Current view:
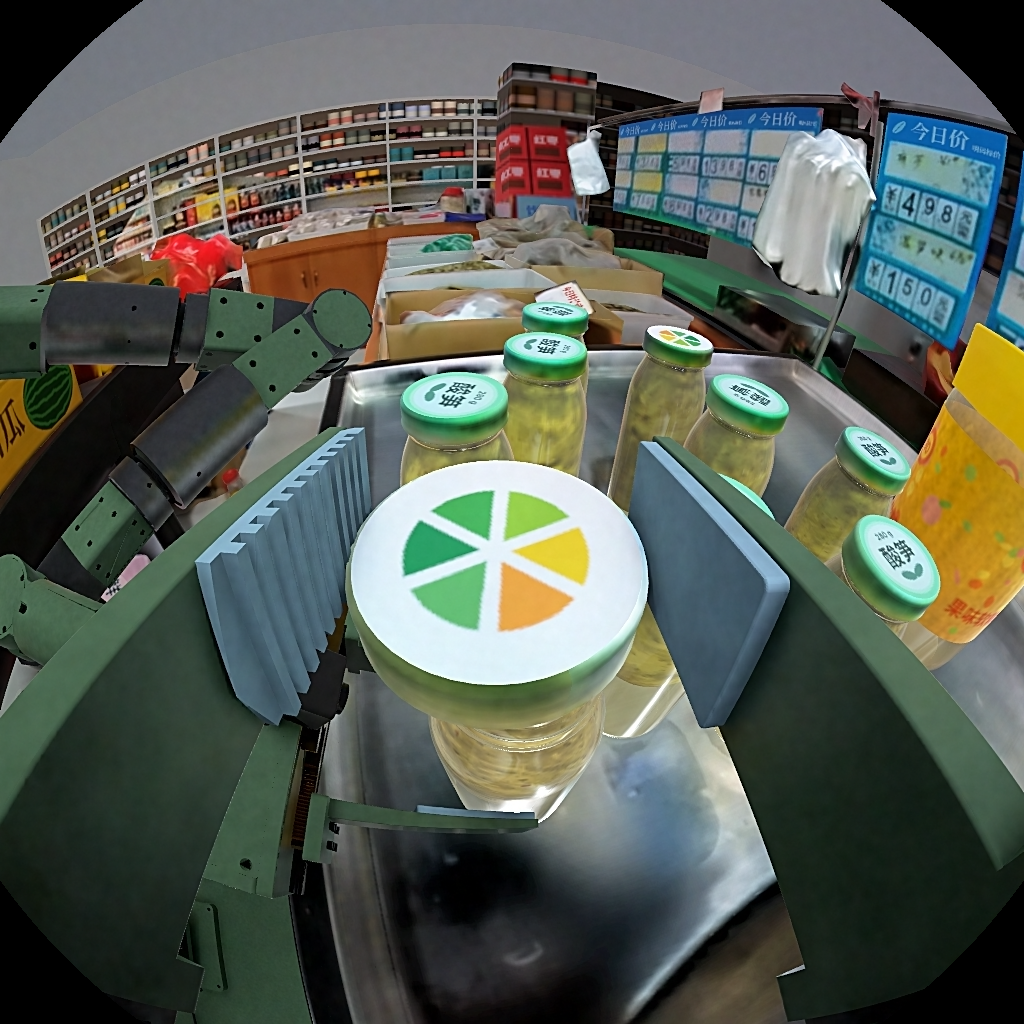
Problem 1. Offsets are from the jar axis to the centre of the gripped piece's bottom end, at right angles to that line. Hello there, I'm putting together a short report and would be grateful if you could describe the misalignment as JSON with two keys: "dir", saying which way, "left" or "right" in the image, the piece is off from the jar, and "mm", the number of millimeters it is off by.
{"dir": "left", "mm": 5.9}
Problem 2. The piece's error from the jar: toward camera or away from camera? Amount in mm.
Toward camera, 8.1 mm.
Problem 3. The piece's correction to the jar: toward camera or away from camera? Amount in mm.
Away from camera, 8.1 mm.
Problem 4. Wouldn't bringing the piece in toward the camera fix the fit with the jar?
No
